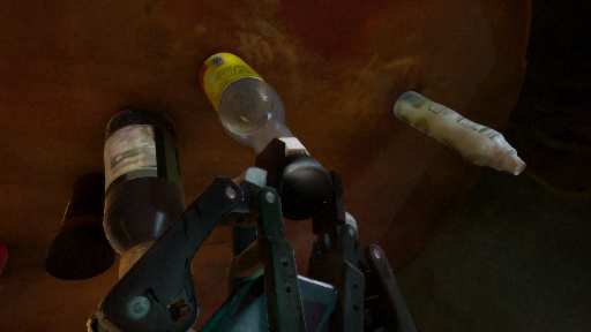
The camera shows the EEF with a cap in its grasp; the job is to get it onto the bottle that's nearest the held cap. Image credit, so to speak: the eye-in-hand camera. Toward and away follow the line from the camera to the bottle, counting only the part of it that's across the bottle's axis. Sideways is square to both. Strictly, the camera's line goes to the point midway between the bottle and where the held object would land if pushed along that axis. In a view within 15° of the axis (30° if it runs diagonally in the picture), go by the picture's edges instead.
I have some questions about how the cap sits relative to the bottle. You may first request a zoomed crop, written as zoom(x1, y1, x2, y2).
zoom(260, 120, 380, 240)
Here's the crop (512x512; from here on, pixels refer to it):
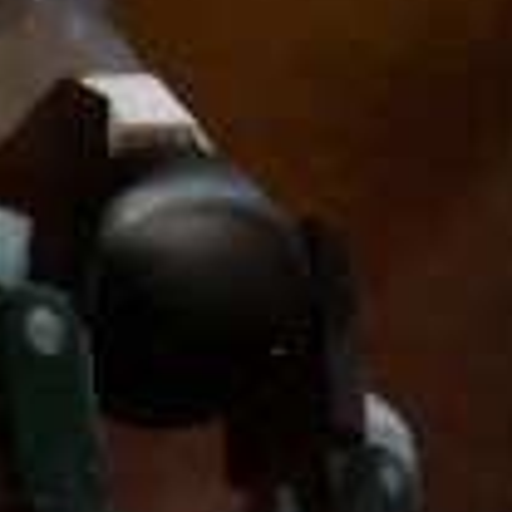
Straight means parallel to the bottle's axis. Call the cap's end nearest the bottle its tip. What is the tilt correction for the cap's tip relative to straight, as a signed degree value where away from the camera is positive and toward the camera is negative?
-15°
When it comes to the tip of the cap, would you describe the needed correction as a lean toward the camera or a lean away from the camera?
Toward
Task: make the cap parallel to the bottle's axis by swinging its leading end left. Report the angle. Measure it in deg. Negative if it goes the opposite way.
2
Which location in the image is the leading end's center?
[153, 256]
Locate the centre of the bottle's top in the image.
[139, 202]
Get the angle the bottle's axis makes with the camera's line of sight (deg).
44°
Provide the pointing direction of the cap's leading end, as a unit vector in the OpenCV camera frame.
[-0.27, -0.41, 0.87]
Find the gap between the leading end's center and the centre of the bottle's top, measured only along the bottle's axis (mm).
10.6 mm
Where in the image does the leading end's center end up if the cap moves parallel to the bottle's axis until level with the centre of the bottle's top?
[122, 214]
